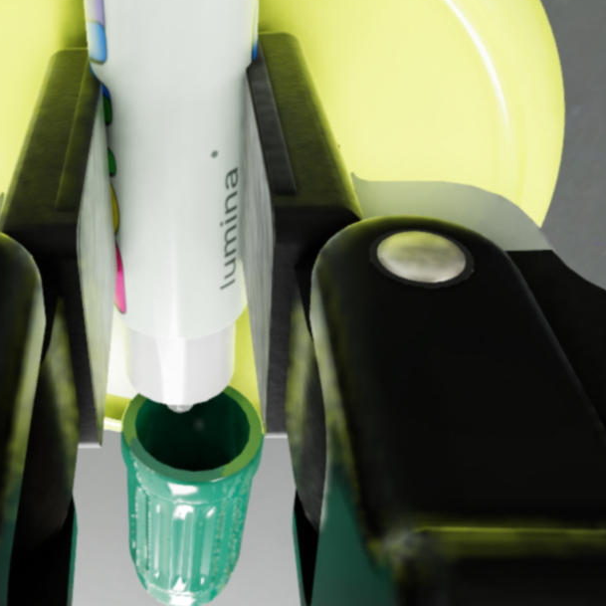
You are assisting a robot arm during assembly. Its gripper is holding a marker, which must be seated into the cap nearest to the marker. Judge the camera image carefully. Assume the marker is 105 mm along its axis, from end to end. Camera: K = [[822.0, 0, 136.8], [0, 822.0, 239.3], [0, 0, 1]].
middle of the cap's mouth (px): x=192, y=425
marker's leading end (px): x=180, y=407
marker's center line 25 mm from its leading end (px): x=176, y=253
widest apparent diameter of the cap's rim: 115 px
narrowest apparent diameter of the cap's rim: 86 px
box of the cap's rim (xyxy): [135, 384, 249, 470]
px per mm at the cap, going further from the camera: 5.8
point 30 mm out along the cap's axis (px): x=204, y=236
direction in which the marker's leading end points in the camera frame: [0.05, 0.82, 0.57]
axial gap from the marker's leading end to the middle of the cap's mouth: 1 mm
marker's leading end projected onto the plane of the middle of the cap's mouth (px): x=180, y=415
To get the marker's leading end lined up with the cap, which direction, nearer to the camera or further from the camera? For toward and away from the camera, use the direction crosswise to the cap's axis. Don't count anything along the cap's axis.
nearer
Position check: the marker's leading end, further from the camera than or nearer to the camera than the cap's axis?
further
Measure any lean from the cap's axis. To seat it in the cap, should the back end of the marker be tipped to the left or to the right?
right
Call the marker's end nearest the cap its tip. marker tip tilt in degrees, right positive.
3
